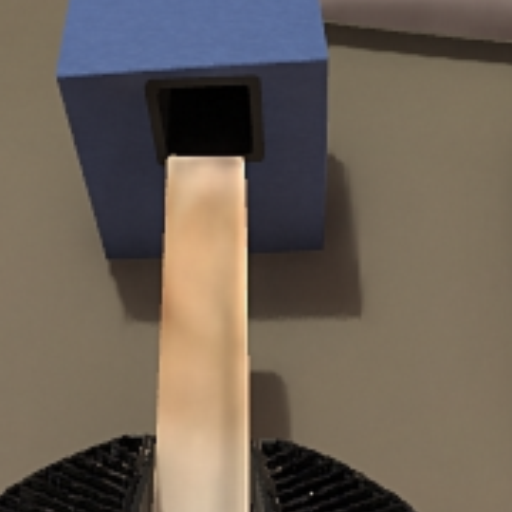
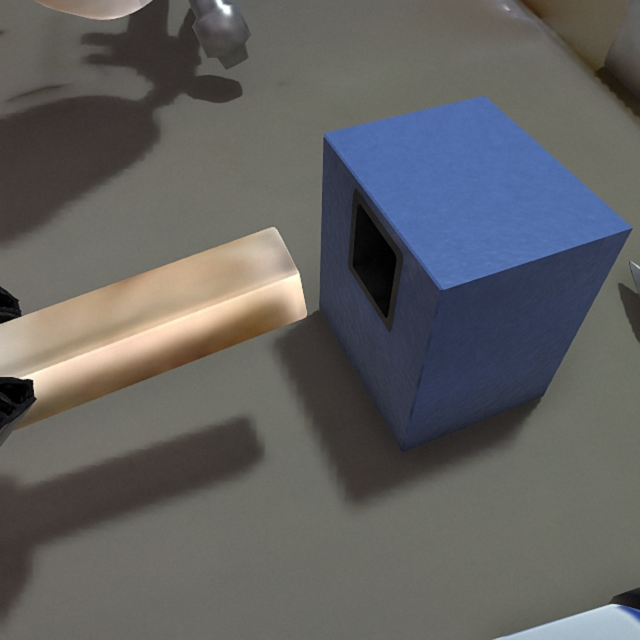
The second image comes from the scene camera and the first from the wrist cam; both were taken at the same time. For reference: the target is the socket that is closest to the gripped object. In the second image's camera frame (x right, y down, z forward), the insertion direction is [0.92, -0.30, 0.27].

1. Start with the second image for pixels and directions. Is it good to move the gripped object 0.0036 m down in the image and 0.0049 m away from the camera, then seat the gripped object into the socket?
No. Swing the gripped object's back end 4° up in the image and 7° towards the camera, pivoting on its leading end. Twist it 3° counterclockwise, as seen from its back end. Then make that move, and slide it straight in.
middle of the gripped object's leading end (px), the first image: [207, 177]
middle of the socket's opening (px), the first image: [206, 122]
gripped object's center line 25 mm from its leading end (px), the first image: [205, 272]
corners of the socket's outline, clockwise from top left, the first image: [155, 88], [249, 82], [253, 154], [167, 159]
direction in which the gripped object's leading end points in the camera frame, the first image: [0.05, -0.83, 0.56]
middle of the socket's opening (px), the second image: [372, 261]
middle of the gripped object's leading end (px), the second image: [292, 271]
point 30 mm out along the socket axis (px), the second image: [272, 291]
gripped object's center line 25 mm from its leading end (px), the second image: [202, 306]
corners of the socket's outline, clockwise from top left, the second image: [357, 200], [397, 255], [387, 320], [352, 266]
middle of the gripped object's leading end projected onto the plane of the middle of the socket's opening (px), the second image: [375, 247]
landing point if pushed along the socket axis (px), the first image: [207, 105]
